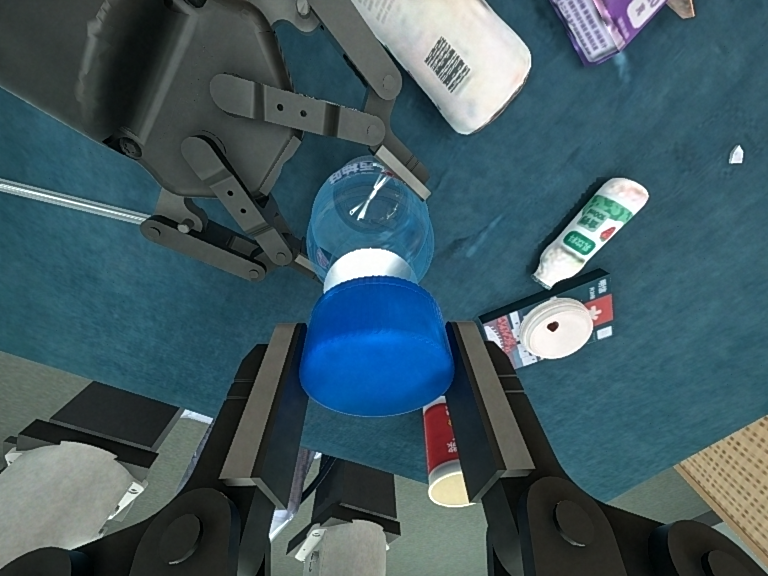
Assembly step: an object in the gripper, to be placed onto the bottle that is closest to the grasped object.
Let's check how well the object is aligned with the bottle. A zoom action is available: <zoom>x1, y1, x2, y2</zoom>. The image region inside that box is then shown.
<zoom>250, 210, 490, 450</zoom>
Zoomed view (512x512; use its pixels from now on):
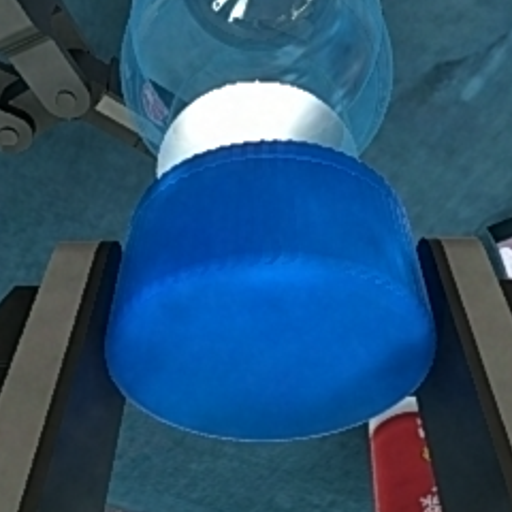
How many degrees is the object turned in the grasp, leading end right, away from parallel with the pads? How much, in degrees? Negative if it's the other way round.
-0.2
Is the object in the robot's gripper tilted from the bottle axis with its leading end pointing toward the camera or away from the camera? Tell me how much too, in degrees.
toward, 12.5°
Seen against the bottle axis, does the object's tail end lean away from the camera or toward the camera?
away
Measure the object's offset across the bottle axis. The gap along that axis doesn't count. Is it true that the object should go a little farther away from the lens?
No
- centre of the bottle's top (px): (259, 177)
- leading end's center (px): (269, 246)
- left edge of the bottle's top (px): (156, 179)
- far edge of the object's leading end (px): (270, 325)
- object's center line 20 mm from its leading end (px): (272, 371)
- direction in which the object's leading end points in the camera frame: [-0.04, -0.65, 0.76]
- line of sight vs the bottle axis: 29.4°
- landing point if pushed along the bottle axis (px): (268, 195)
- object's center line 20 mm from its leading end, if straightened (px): (272, 347)
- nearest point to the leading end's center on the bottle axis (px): (259, 226)
